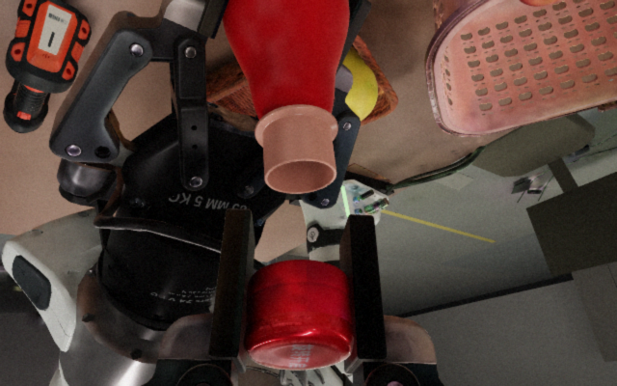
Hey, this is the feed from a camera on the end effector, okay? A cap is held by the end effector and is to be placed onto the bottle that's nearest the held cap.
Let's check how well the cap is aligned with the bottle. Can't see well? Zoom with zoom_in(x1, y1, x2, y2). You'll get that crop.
zoom_in(150, 80, 440, 370)
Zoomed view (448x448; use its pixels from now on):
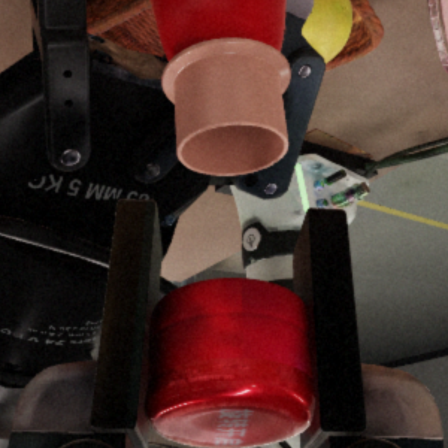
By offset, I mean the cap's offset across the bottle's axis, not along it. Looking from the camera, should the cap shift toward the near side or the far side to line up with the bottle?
Far side
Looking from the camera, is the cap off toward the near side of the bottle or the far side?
Near side
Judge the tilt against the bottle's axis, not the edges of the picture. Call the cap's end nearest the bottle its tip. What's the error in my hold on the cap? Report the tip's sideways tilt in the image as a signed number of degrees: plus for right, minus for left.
2.5°
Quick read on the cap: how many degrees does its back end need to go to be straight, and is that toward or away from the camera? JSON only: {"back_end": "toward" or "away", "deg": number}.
{"back_end": "away", "deg": 14.2}
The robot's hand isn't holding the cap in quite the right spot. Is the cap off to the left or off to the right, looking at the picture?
It's off to the left.
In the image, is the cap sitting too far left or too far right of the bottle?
Left
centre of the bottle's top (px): [233, 152]
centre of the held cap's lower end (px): [230, 316]
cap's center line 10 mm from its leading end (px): [231, 371]
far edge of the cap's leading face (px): [232, 349]
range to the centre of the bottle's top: 12.8 cm
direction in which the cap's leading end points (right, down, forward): [-0.03, -0.77, 0.64]
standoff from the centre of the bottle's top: 0.0354 m
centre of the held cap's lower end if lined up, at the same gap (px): [245, 320]
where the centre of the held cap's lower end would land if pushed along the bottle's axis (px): [219, 143]
